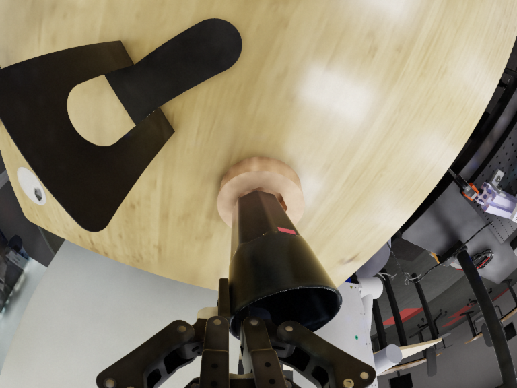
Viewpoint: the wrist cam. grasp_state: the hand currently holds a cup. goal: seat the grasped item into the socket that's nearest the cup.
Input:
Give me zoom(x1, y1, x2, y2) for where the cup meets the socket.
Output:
zoom(120, 130, 370, 380)
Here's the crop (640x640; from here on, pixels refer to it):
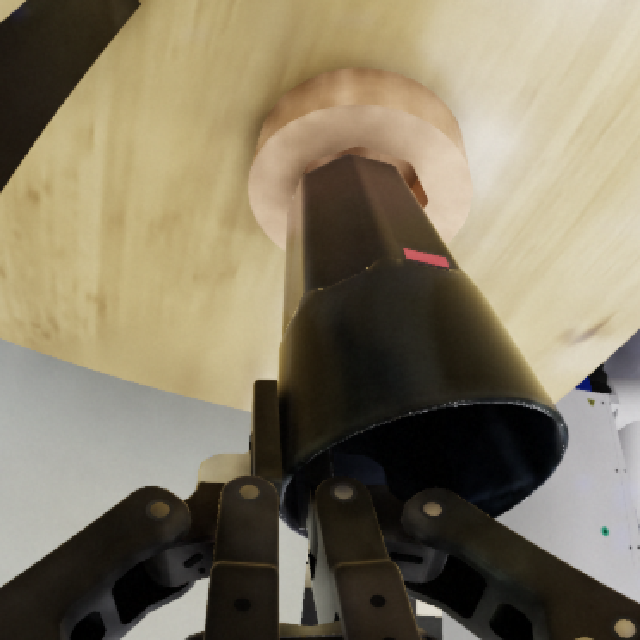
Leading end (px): (350, 207)
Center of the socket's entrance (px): (360, 201)
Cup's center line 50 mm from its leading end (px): (371, 286)
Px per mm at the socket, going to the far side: 1.7
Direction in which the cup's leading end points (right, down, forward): [-0.16, -0.49, 0.86]
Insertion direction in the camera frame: [0.02, -0.62, 0.78]
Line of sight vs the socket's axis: 42°
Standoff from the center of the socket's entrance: 7.8 mm
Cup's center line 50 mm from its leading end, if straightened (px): (345, 301)
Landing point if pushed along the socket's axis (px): (350, 195)

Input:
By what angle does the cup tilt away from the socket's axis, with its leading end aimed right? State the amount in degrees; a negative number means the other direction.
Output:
-10

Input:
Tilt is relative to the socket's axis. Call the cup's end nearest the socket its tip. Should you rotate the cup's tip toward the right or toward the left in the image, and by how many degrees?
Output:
Toward the right, 10°

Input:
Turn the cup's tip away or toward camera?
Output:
toward

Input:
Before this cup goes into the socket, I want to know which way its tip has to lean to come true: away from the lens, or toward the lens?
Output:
Toward the lens

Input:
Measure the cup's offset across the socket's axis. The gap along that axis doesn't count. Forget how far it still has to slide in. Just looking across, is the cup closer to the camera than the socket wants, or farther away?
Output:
closer

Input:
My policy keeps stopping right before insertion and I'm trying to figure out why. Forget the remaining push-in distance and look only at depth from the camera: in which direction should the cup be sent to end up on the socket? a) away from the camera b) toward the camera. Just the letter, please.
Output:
a
